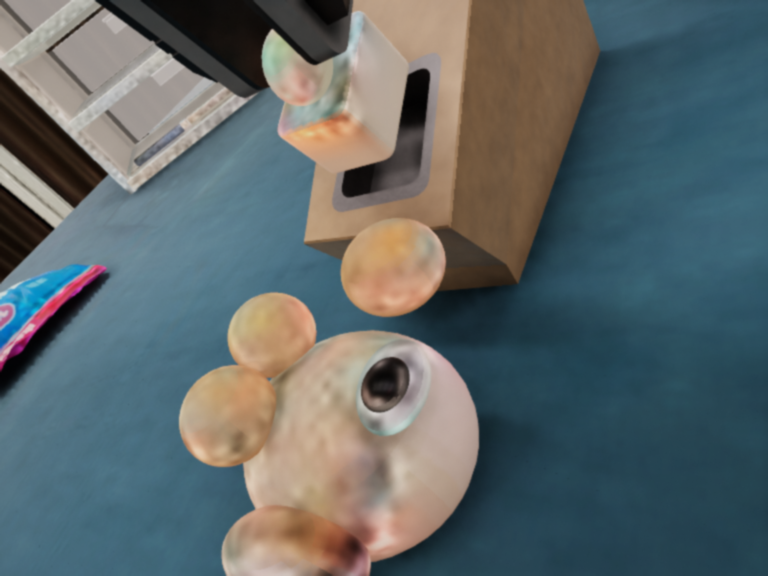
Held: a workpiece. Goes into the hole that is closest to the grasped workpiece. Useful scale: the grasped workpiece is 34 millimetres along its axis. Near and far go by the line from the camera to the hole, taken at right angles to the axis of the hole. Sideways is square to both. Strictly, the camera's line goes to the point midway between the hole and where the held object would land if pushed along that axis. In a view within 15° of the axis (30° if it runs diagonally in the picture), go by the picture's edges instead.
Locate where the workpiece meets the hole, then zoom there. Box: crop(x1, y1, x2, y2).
crop(150, 0, 450, 300)
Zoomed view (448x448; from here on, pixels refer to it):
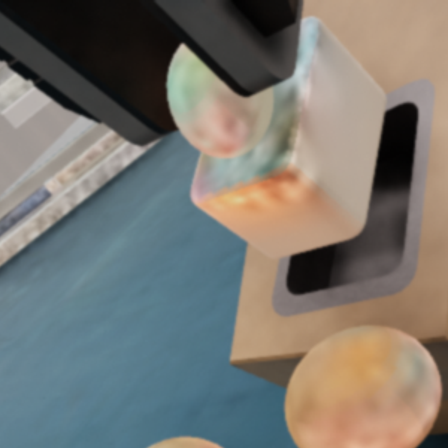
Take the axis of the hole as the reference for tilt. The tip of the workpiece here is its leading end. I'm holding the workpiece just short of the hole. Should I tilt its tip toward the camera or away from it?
Away from the camera.
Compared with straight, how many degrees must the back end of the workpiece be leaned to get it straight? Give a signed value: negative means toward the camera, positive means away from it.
-3°
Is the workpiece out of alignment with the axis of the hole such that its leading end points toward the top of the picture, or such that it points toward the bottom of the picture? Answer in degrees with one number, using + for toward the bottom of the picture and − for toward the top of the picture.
+3
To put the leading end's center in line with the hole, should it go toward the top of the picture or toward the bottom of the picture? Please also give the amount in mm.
0.5 mm down
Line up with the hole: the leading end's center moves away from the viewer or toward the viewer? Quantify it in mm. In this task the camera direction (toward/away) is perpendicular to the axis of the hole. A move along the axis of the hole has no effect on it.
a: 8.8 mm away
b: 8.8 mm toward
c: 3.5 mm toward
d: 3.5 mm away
c
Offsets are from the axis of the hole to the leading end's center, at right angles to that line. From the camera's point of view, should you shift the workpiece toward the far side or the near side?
The near side
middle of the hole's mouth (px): [350, 200]
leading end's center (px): [328, 179]
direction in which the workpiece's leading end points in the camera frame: [0.58, 0.31, 0.75]
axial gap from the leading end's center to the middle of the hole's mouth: 3.5 mm
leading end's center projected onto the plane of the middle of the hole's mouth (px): [340, 189]
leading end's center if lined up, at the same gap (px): [337, 190]
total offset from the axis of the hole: 3.5 mm
